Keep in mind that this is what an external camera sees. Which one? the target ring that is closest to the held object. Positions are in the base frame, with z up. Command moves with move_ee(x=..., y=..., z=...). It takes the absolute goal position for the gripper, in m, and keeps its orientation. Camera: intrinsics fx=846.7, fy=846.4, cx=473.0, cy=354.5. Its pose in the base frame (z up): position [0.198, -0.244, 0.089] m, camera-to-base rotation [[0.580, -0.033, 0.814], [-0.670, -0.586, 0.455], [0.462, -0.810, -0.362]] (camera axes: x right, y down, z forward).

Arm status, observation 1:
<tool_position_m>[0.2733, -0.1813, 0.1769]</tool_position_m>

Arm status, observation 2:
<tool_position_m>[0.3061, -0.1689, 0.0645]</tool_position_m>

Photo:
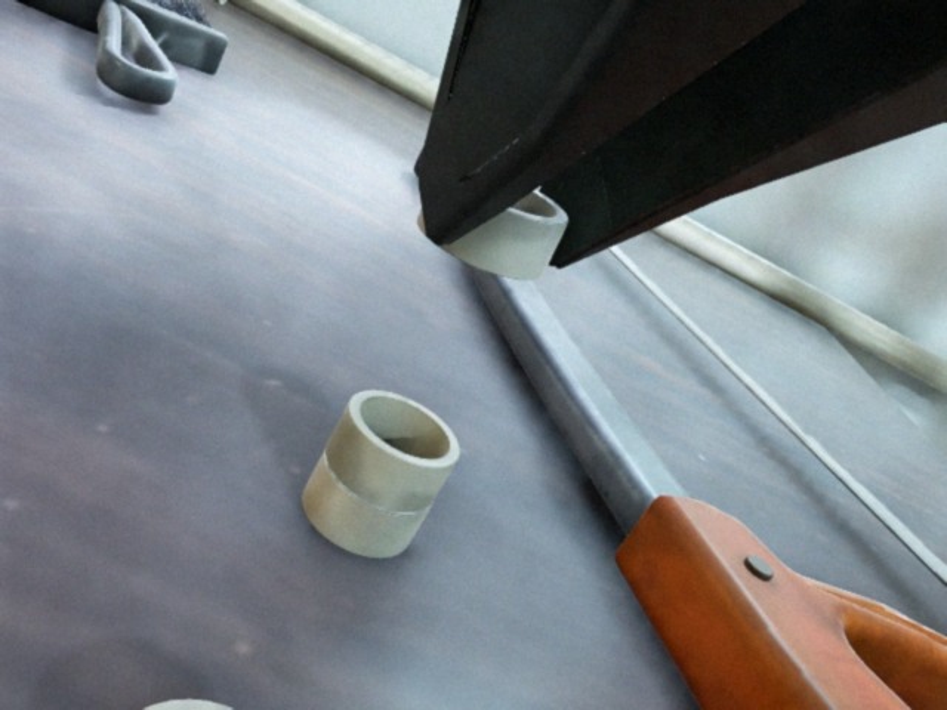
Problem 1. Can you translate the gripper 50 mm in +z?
move_ee(x=0.3061, y=-0.1689, z=0.1145)
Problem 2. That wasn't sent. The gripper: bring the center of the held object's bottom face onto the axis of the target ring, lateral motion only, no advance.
move_ee(x=0.3101, y=-0.1705, z=0.0645)
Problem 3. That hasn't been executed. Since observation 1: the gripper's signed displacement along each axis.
[0.0328, 0.0124, -0.1124]
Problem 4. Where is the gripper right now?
[0.3061, -0.1689, 0.0645]
